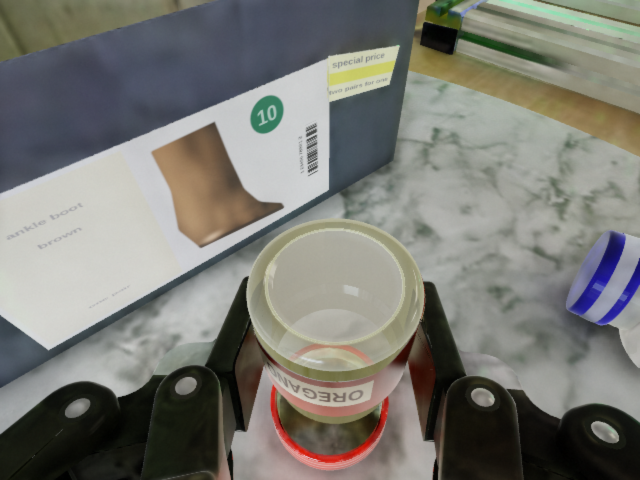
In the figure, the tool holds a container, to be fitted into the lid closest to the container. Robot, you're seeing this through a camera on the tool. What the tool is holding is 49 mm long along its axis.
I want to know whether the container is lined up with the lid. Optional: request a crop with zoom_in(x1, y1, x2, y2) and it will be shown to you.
zoom_in(210, 210, 480, 480)
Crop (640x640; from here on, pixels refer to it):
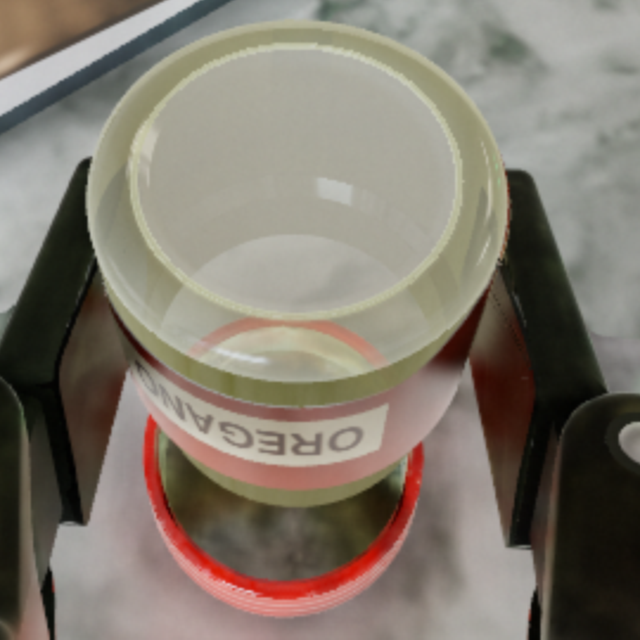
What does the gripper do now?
Move the container 1.8 mm left and 4.7 mm towards the camera. Then push it straight in.
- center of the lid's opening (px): [282, 440]
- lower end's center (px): [294, 357]
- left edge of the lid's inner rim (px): [152, 439]
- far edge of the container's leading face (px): [293, 234]
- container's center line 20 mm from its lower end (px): [294, 292]
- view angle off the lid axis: 19°
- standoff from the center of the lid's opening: 20.7 mm
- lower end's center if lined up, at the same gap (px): [281, 389]
